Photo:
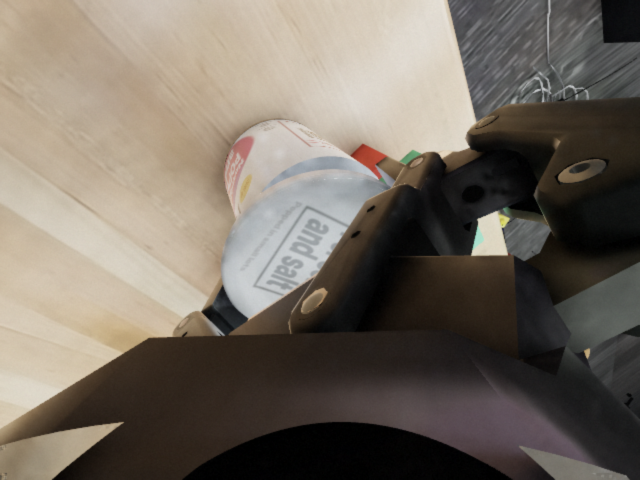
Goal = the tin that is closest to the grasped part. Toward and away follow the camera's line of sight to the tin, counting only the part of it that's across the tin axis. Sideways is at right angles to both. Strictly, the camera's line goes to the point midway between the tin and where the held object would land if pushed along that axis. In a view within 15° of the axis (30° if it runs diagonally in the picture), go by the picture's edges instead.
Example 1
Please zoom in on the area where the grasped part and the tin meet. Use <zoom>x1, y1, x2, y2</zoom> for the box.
<zoom>110, 80, 450, 420</zoom>
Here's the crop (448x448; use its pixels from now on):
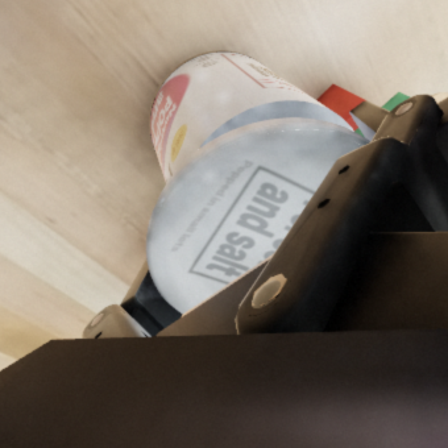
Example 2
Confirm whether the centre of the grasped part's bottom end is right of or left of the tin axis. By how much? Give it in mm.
left, 6.6 mm
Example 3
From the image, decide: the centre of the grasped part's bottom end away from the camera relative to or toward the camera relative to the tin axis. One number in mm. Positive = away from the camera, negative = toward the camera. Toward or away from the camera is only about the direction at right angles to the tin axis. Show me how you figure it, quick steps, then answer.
Leading end at [282, 237], tin at [279, 199]
Gap along the axis ≈ 27.1 mm
Pushed straight on, it lands at [254, 196]
Its miss has a component of 16.7 px toward the camera
Scale that way ≈ 2.25 px/mm
Offset = 16.7 / 2.25 = 7.4 mm
Answer: -7.4
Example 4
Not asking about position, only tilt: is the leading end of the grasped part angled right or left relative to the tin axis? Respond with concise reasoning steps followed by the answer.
Leading end at [282, 237]
10 mm back along its center line: [288, 258]
If it were straight, that would be at [294, 255]
The difference has a component of 6.4 px left
At about 3.46 px/mm, that's 6.4 / 3.46 = 1.8 mm
Its tail end leans asin(1.8 / 10) = 10° that way, so its leading end points right
Answer: right
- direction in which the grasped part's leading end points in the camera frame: [-0.18, -0.55, 0.81]
